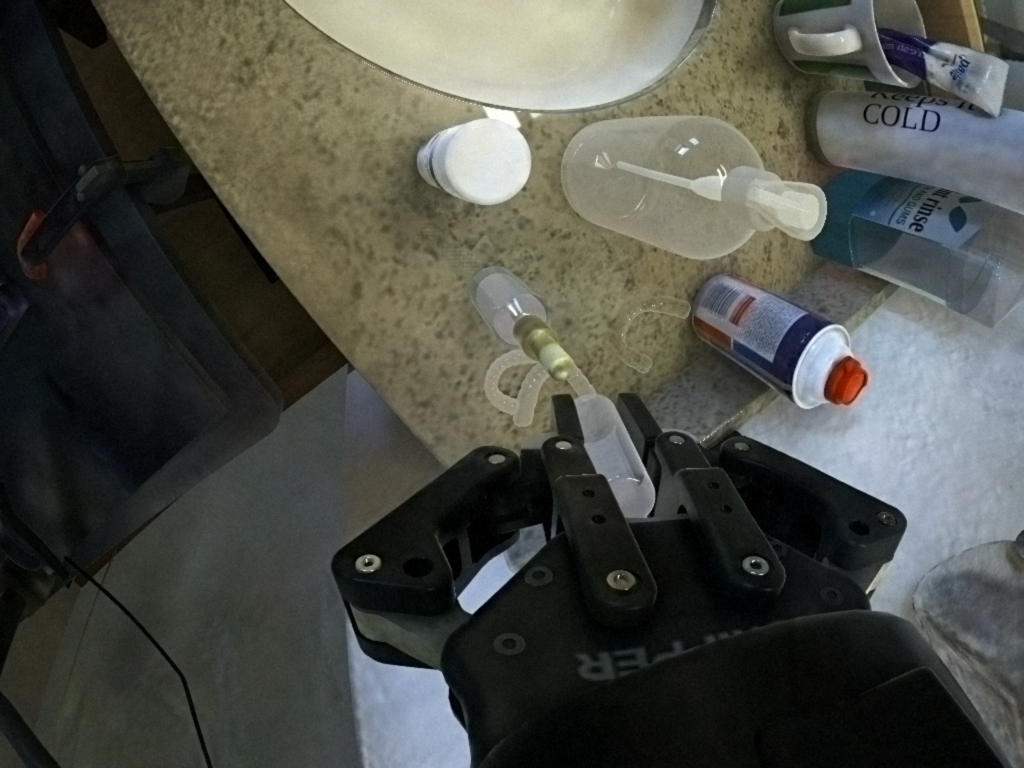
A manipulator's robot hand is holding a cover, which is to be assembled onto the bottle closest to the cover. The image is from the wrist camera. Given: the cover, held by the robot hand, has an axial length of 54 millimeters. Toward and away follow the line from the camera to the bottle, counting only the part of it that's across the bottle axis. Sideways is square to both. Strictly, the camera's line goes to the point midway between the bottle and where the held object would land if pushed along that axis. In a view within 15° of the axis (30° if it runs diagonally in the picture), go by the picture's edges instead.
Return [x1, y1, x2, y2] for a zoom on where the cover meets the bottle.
[510, 360, 680, 530]
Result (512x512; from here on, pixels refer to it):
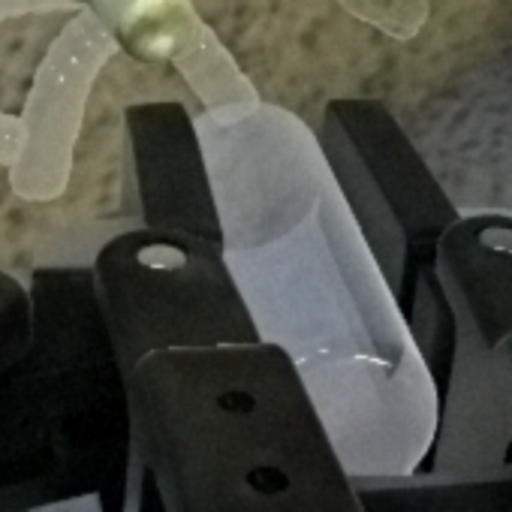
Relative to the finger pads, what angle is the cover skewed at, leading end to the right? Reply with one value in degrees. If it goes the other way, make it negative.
-1
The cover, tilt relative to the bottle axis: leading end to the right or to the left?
Right
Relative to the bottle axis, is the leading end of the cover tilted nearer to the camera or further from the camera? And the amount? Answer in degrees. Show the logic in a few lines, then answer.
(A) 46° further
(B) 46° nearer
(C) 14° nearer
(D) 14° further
Leading end at (241, 177)
50 mm back along its center line: (329, 405)
If it were straight, that would be at (440, 431)
The difference has a component of 74.8 px nearer to the camera
At about 6.08 px/mm, that's 74.8 / 6.08 = 12.3 mm
Its back end leans asin(12.3 / 50) = 14° that way, so its leading end points further from the camera
Answer: D
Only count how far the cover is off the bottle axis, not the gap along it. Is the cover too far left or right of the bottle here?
left
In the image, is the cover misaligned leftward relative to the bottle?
Yes
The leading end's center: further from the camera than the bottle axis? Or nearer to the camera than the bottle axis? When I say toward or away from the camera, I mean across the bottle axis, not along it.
Further
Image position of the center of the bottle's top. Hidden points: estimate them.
(160, 30)
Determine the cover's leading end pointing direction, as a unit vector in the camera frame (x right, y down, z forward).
[-0.02, -0.37, 0.93]
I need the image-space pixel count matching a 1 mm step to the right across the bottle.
6.9
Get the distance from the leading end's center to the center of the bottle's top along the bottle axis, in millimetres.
34.4
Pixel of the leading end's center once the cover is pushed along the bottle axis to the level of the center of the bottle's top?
(144, 56)
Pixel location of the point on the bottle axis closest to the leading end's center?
(260, 147)
